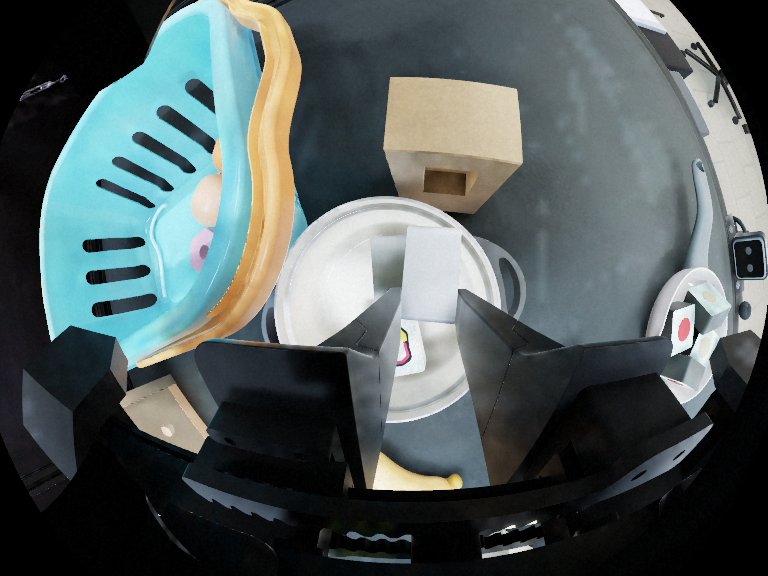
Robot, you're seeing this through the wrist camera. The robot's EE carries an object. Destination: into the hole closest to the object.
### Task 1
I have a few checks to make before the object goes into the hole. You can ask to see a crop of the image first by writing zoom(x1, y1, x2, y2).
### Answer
zoom(300, 90, 530, 320)
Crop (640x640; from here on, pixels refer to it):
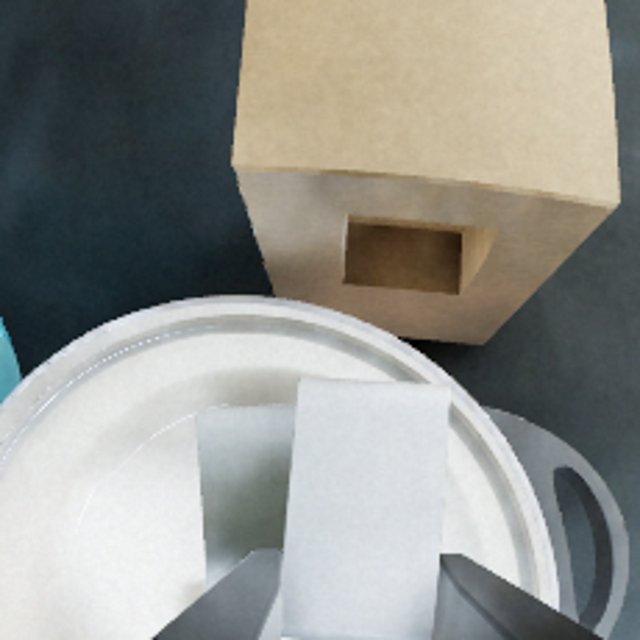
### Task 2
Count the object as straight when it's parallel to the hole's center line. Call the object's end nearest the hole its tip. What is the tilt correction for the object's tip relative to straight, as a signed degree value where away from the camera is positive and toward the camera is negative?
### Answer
-6°
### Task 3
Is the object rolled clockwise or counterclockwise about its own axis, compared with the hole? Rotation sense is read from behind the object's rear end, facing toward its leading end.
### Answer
counterclockwise
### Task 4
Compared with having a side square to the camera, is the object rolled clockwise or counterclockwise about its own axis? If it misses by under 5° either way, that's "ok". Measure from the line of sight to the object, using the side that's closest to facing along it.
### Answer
ok
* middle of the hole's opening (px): (411, 259)
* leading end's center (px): (378, 407)
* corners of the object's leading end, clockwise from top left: (298, 372), (450, 381), (439, 434), (325, 426)
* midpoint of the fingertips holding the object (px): (344, 586)
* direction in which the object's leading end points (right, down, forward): [0.09, -1.00, 0.03]
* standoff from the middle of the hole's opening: 25.0 mm
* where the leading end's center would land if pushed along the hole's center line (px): (387, 258)
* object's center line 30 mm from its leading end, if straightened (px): (363, 593)
